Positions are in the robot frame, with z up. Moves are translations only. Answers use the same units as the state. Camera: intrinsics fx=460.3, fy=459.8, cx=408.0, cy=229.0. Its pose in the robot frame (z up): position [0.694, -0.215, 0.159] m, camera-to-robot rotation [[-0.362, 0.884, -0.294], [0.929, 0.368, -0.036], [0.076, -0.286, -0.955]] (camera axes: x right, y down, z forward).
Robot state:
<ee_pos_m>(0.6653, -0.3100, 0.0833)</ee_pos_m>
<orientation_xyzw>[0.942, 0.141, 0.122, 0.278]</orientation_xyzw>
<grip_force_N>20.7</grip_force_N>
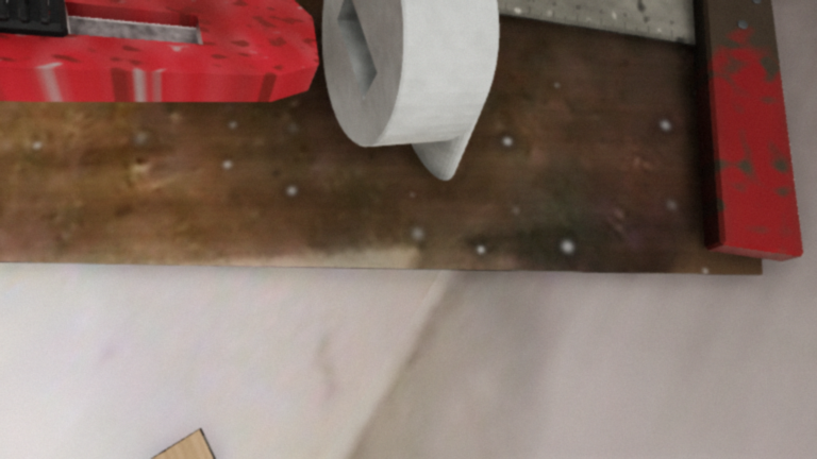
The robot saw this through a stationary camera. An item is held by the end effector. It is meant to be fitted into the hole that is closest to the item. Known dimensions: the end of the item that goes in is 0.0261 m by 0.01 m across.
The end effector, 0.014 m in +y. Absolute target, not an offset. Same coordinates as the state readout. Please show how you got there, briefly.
Now at (0.6653, -0.3100, 0.0833)
Move by (0.0000, 0.0140, 0.0000)
x: 0.6653 + 0.0000 = 0.6653
y: -0.3100 + 0.0140 = -0.2960
z: 0.0833 + 0.0000 = 0.0833
Answer: (0.6653, -0.2960, 0.0833)
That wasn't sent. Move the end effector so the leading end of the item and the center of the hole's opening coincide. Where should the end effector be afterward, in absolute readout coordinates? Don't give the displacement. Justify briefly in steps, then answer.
Now at (0.6653, -0.3100, 0.0833)
Move by (-0.0069, 0.0094, -0.0022)
x: 0.6653 - 0.0069 = 0.6584
y: -0.3100 + 0.0094 = -0.3006
z: 0.0833 - 0.0022 = 0.0811
Answer: (0.6584, -0.3006, 0.0811)
